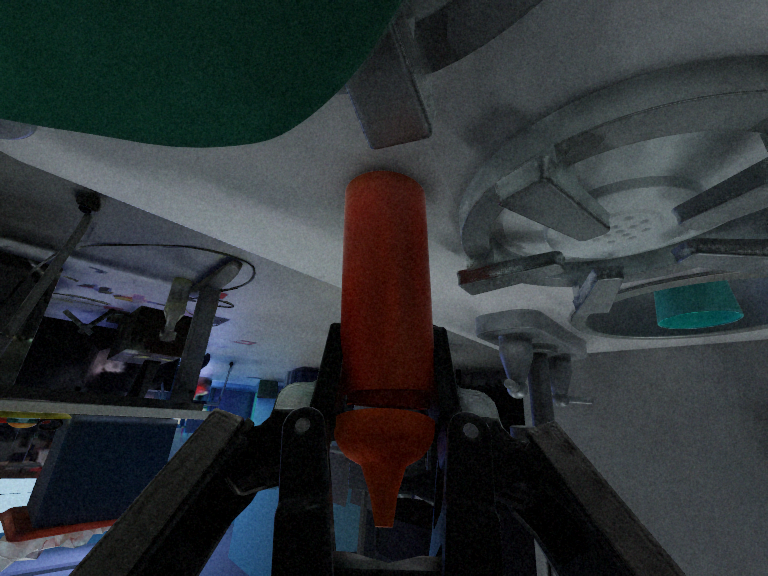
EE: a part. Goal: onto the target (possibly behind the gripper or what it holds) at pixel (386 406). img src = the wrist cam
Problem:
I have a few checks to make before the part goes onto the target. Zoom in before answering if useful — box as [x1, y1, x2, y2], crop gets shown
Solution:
[300, 340, 480, 520]
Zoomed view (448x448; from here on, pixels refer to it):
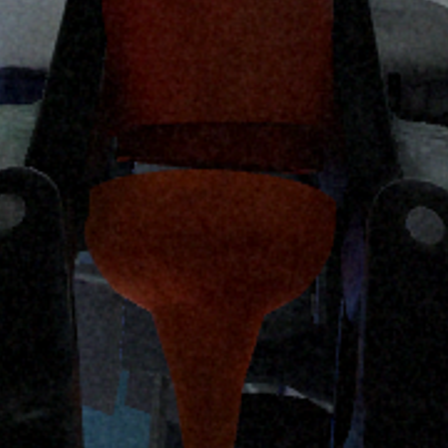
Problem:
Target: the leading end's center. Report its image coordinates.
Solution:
(209, 207)
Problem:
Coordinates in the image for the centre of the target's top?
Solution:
(215, 165)
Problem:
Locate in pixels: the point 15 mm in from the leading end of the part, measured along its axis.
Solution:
(203, 329)
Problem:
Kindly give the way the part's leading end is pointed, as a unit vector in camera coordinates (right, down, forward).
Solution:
[0.05, -0.80, 0.60]
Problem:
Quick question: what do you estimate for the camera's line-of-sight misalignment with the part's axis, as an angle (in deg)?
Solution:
74
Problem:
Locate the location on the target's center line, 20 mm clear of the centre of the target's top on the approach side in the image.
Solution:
(207, 326)
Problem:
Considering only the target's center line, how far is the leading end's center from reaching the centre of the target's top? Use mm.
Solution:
5.4 mm
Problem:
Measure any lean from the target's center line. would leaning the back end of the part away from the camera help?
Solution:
yes
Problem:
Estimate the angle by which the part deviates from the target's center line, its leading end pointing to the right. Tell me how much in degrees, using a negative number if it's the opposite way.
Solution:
-1
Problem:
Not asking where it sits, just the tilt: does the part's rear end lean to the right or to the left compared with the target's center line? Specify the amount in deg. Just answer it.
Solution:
1° right
